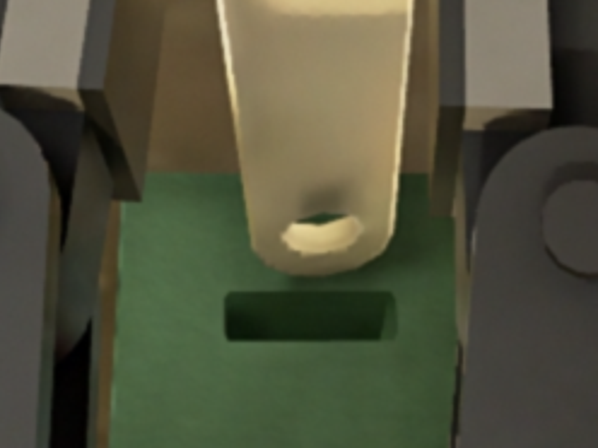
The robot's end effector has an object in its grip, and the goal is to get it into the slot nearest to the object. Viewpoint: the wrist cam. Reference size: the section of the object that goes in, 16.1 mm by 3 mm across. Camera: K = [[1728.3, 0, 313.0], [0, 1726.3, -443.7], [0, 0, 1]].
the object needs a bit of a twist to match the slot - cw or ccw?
cw
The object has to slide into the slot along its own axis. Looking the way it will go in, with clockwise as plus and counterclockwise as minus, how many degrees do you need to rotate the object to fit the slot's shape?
+4.3°
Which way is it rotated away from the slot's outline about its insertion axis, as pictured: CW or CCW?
CCW
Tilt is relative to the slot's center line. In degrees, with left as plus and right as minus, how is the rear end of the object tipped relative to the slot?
+4.5°
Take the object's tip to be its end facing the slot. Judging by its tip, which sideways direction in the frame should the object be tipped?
Left
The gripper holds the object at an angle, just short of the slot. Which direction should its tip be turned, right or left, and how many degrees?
Left, 4.5 degrees
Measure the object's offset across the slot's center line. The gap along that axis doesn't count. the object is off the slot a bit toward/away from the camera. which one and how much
away, 5.1 mm
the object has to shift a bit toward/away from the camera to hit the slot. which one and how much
toward, 5.1 mm
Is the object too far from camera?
Yes
